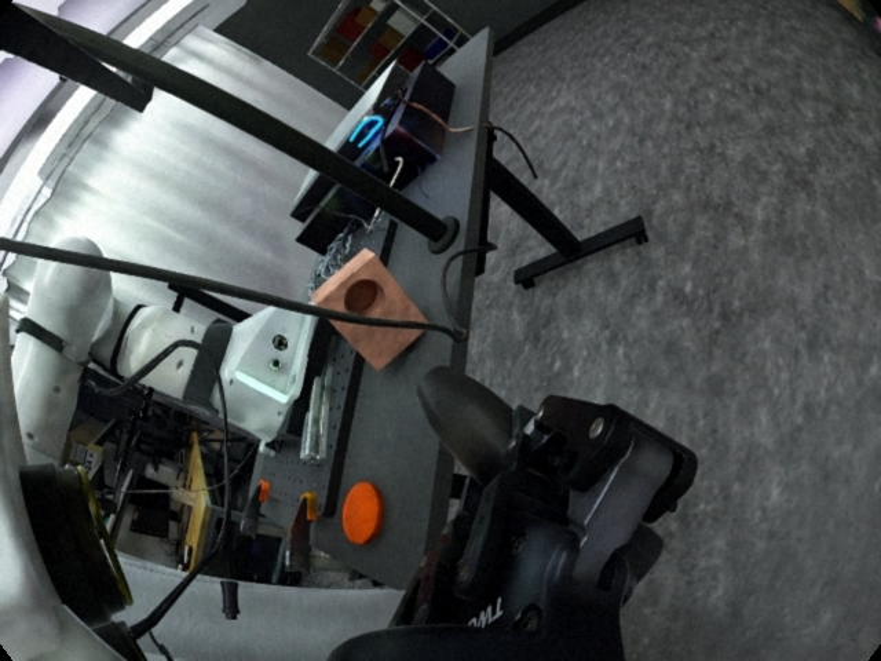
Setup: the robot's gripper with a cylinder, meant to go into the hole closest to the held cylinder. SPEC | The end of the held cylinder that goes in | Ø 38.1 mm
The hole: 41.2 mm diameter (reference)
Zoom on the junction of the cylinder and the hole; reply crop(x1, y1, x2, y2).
crop(250, 220, 520, 490)
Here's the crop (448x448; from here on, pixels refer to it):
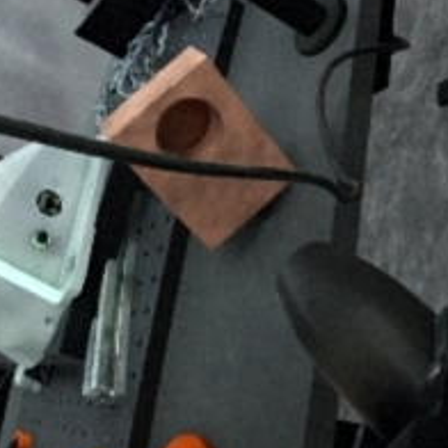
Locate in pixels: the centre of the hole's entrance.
(190, 132)
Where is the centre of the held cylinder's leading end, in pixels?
(301, 267)
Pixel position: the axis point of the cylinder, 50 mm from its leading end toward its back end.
(397, 365)
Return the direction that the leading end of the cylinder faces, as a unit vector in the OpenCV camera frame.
[-0.60, -0.53, 0.60]
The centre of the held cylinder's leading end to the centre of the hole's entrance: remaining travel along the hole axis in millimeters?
Unclear at this size: about 131 to 168 mm. A closer look would settle it.
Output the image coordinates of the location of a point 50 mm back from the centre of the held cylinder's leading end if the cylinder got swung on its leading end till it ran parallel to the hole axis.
(373, 347)
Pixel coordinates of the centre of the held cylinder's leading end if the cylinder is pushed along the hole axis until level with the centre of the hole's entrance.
(186, 135)
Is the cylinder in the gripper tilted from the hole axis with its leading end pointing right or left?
left
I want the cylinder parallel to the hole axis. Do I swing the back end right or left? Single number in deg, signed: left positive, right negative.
13
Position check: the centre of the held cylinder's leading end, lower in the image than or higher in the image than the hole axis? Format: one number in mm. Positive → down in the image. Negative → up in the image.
2
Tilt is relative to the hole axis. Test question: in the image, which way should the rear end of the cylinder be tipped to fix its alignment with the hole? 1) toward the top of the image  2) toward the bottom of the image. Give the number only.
1
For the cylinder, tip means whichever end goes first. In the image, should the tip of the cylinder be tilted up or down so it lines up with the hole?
down
